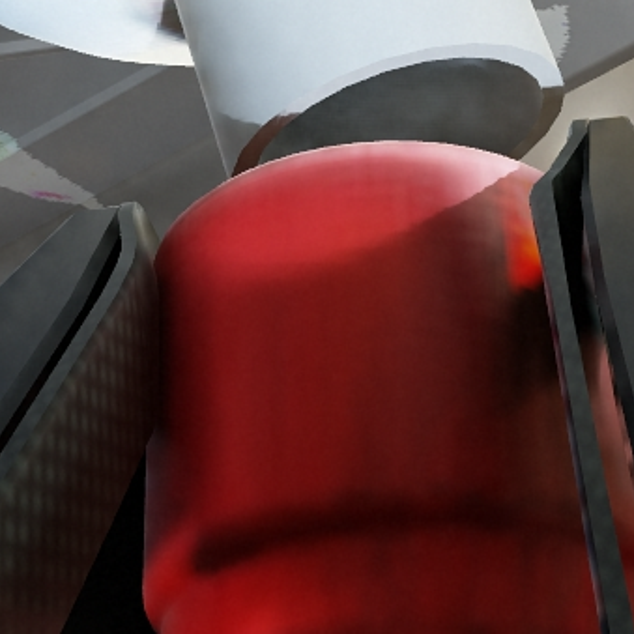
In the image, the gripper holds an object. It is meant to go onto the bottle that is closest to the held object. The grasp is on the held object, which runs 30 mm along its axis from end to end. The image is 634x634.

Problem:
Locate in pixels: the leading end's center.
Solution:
(381, 253)

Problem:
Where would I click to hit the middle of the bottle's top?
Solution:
(401, 142)

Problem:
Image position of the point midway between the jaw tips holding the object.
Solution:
(386, 267)

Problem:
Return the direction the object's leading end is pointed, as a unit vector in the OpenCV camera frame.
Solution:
[-0.08, -0.80, 0.59]

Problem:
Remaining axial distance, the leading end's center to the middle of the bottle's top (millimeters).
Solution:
7 mm

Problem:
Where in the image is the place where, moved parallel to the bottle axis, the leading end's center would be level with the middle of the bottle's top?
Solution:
(348, 156)

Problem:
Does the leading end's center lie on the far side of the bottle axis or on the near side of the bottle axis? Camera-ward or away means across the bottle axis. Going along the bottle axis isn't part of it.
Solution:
Near side

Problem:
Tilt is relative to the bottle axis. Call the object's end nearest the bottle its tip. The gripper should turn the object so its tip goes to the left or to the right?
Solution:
So the tip goes to the left.

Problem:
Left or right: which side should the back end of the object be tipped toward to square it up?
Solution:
Right

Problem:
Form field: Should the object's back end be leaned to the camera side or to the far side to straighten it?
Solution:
The back end should be leaned 8° to the far side.

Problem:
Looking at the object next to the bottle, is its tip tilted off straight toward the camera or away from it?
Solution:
Its tip is tilted off away from the camera.
